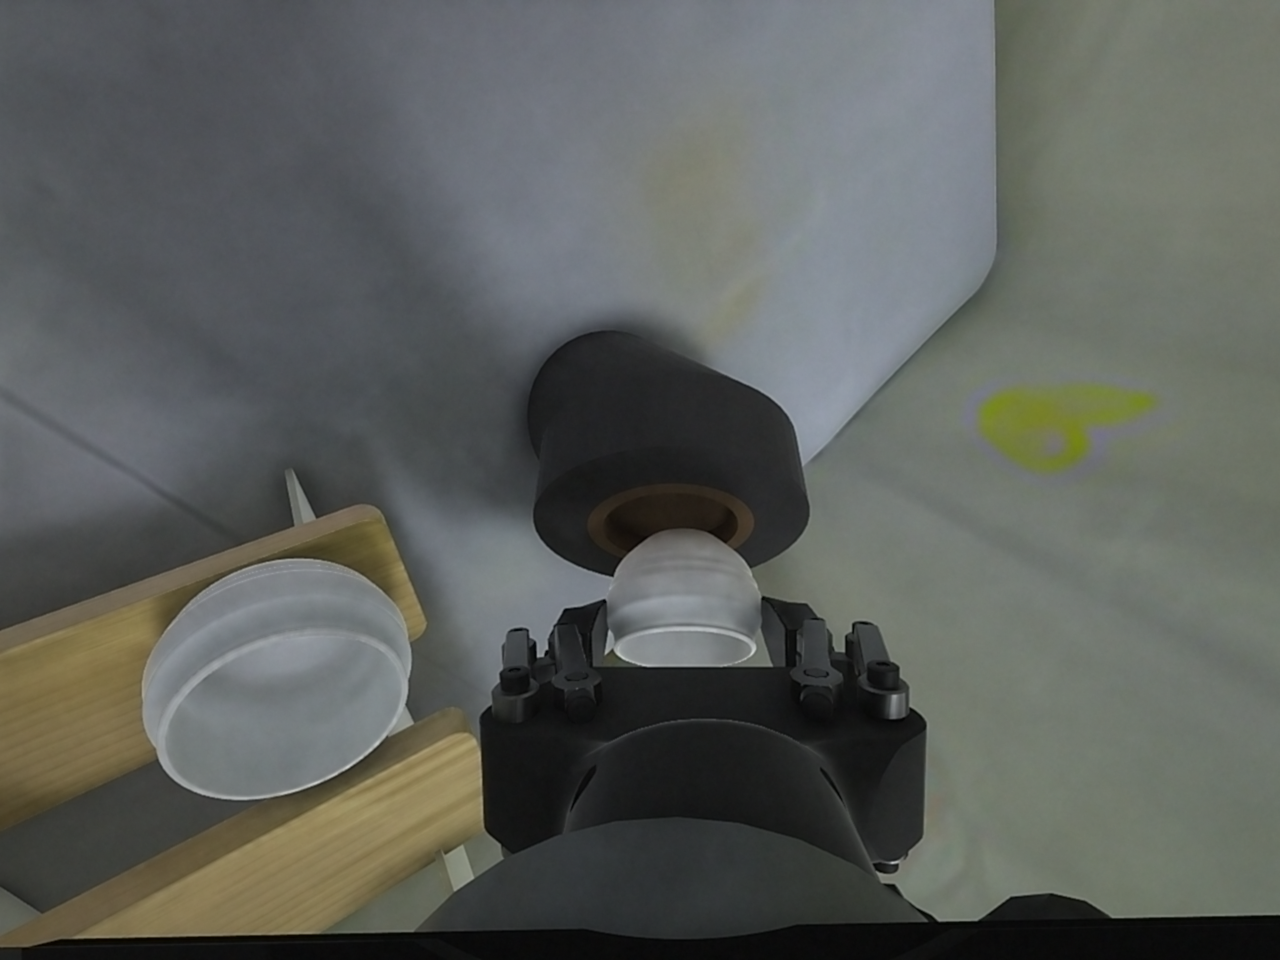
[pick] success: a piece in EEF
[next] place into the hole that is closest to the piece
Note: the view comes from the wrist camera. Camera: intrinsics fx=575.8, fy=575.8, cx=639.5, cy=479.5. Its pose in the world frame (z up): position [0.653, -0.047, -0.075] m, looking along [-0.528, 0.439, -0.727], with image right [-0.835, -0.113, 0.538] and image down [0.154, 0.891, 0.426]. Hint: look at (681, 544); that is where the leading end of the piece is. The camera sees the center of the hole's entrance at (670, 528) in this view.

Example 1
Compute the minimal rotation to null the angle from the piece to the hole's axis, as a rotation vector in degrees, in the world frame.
[1, -1, 0]
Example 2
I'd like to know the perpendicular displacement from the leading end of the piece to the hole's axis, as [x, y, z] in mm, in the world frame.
[6.5, -5.2, -0.2]
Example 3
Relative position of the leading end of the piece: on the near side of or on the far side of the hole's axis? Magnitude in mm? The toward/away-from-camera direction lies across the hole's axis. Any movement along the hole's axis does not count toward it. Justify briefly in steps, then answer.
Leading end at (681, 544), hole at (670, 528)
Gap along the axis ≈ 4.0 mm
Pushed straight in, it lands at (681, 536)
Its miss has a component of 7.9 px to the far side
Scale that way ≈ 1.14 px/mm
Offset = 7.9 / 1.14 = 6.9 mm
Final answer: Far side, 6.9 mm
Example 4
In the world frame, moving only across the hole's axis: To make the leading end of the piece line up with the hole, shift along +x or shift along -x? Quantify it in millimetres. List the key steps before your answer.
Move right ≈ -4.5 mm, along [-0.81, -0.17, 0.56]
Move to the far side ≈ -7.0 mm, along [-0.41, 0.85, -0.33]
x: -4.5 × -0.81 + -7.0 × -0.41 = 6.5 mm
Final answer: +x, 6.5 mm
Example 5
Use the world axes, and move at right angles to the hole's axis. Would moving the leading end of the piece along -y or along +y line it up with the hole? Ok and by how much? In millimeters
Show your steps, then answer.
Move right ≈ -4.5 mm, along [-0.81, -0.17, 0.56]
Move to the far side ≈ -7.0 mm, along [-0.41, 0.85, -0.33]
y: -4.5 × -0.17 + -7.0 × 0.85 = -5.2 mm
Final answer: -y, 5.2 mm
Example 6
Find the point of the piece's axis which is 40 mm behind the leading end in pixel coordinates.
(684, 639)
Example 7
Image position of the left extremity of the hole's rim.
(603, 530)
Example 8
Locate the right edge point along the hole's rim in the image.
(738, 526)
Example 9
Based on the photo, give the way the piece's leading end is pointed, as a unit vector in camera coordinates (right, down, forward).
[0.02, -0.84, 0.54]
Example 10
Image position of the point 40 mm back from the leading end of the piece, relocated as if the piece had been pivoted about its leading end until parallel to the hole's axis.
(685, 638)
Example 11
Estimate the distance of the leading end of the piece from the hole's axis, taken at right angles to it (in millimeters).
8.3 mm
